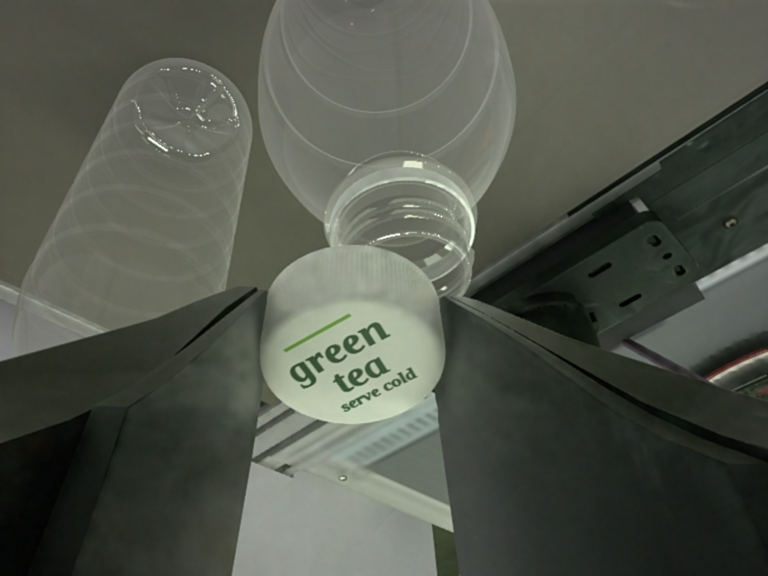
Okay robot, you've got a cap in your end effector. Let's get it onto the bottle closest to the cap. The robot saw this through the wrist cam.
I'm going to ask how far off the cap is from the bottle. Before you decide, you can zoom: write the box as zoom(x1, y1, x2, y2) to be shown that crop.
zoom(160, 50, 530, 420)
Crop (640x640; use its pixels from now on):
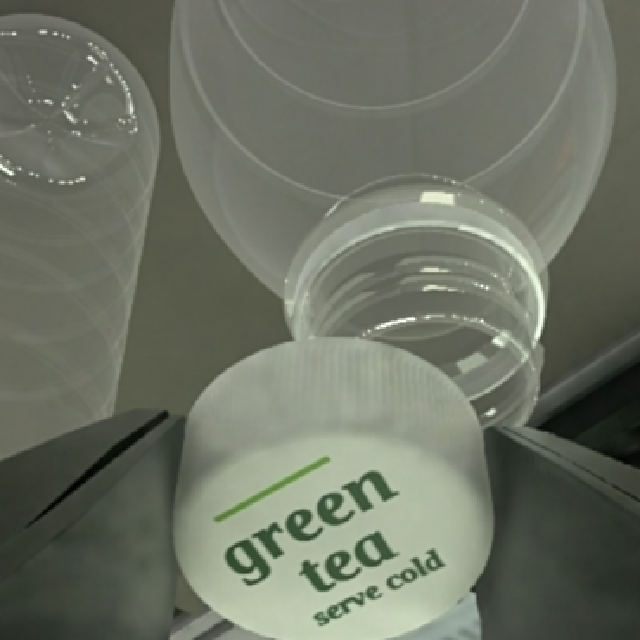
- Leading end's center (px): [333, 460]
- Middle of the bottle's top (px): [428, 398]
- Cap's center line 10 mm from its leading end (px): [334, 531]
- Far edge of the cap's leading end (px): [345, 562]
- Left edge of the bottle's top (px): [315, 406]
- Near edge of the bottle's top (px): [425, 312]
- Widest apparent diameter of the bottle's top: 224 px
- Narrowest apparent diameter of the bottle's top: 157 px
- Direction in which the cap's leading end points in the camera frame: [-0.05, -0.63, 0.78]
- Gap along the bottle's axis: 10.9 mm
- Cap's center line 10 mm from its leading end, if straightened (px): [335, 539]
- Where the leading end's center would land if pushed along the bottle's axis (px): [331, 384]

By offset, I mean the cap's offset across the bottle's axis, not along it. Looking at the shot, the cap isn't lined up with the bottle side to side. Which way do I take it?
Right

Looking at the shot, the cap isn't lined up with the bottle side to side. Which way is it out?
Left

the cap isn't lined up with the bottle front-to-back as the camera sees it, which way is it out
forward, toward the camera

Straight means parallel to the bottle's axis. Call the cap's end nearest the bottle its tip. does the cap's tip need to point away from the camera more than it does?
no
